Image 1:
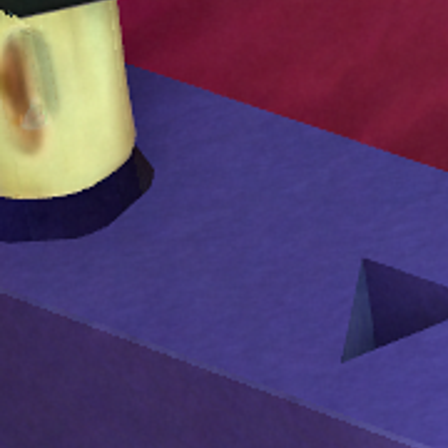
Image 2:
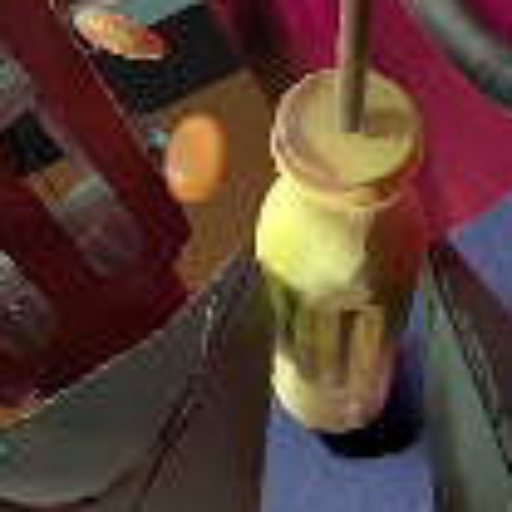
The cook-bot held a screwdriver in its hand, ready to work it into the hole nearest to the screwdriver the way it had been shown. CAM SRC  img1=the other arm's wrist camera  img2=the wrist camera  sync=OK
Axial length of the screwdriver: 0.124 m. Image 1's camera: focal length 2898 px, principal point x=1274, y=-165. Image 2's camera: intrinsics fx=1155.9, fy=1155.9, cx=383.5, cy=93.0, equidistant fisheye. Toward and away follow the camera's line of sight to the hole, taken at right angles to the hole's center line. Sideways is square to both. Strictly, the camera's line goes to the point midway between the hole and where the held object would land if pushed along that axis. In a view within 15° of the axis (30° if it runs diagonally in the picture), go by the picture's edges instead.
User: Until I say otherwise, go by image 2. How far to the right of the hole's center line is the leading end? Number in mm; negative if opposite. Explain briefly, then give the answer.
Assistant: Leading end at x=332, y=382, hole at x=367, y=399
Gap along the axis ≈ 6.7 mm
Pushed straight in, it lands at x=337, y=400
Its miss has a component of 29.6 px to the left
Scale that way ≈ 6.43 px/mm
Offset = 29.6 / 6.43 = 4.6 mm
Answer: -4.6
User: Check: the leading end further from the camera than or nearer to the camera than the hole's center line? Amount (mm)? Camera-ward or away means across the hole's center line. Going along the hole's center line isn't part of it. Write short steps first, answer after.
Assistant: Image 2: leading end at x=332, y=382, hole at x=367, y=399
Image 1: leading end at x=55, y=163, hole at x=57, y=184
Let g be the gap along the axis, d the offset away from image 2's camera, and s the offset to the right in image 2
s ≈ -4.6 mm
In image 2 it looks 3.7 mm out along the axis: 0.41 g + 0.91 d + 0.03 s = 3.7
In image 1 it looks 2.4 mm out along the axis: 0.79 g - 0.19 d + 0.58 s = 2.4
Solving: g = 6.7 mm, d = 1.2 mm
Answer: further, 1.2 mm
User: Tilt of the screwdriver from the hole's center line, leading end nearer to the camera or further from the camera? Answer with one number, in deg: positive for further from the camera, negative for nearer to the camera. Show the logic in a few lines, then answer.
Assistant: If it were straight, the screwdriver would be seen about 26° from end-on
It's seen about 23° from end-on
Its tail end leans 26 - 23 = 3° nearer to the camera, so its leading end points further from the camera
Answer: 3
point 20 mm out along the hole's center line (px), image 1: x=26, y=46
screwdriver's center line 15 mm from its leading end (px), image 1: x=31, y=47
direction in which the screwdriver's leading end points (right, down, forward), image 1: [0.00, 0.90, 0.43]
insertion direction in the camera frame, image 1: [-0.05, 0.84, 0.54]
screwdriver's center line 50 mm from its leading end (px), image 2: x=343, y=208
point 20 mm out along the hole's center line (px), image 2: x=355, y=342
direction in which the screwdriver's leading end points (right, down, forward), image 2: [-0.06, 0.61, 0.79]
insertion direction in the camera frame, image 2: [0.08, 0.63, 0.77]
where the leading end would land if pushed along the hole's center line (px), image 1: x=65, y=209
